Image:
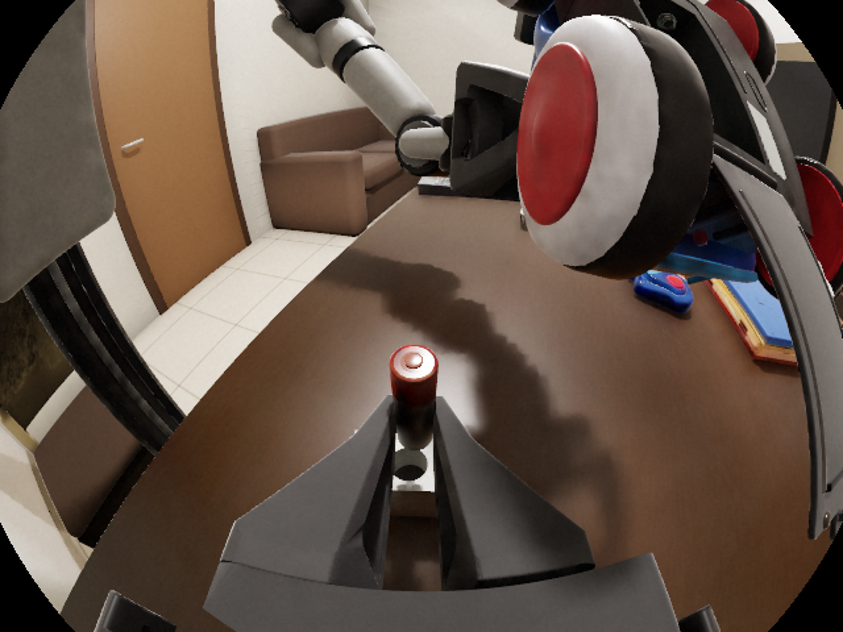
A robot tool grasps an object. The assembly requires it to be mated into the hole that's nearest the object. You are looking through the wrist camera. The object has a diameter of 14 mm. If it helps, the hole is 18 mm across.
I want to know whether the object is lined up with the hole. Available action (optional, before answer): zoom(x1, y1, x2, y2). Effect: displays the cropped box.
zoom(290, 360, 470, 540)
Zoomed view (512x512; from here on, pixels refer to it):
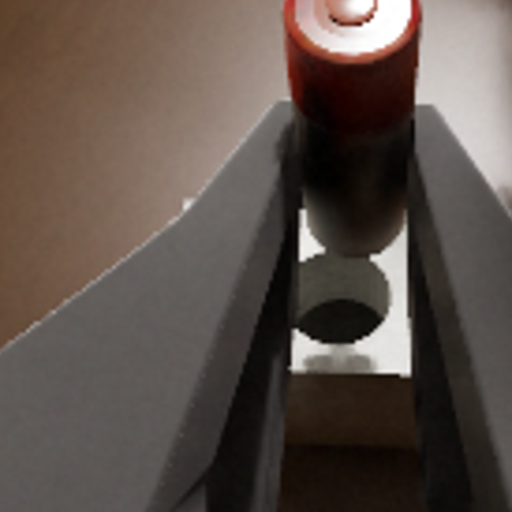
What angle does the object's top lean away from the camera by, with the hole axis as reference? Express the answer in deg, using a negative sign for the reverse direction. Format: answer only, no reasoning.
-4
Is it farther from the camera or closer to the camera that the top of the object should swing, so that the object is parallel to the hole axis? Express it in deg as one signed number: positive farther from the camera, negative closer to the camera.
4
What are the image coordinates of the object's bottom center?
x=355, y=216
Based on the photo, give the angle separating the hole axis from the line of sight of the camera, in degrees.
24 degrees
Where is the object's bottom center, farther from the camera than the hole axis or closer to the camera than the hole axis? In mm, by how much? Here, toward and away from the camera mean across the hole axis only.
0 mm
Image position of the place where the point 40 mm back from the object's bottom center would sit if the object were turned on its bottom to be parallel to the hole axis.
x=348, y=36
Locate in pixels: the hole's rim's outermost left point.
x=282, y=298
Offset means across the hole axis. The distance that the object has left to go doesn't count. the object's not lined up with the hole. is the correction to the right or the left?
to the left
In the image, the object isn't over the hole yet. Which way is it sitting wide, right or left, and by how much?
Right, 3 mm
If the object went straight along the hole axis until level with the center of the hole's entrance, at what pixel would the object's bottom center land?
x=358, y=293
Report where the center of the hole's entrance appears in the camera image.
x=337, y=296
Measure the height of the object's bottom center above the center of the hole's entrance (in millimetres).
27 mm
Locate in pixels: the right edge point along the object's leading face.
x=404, y=213
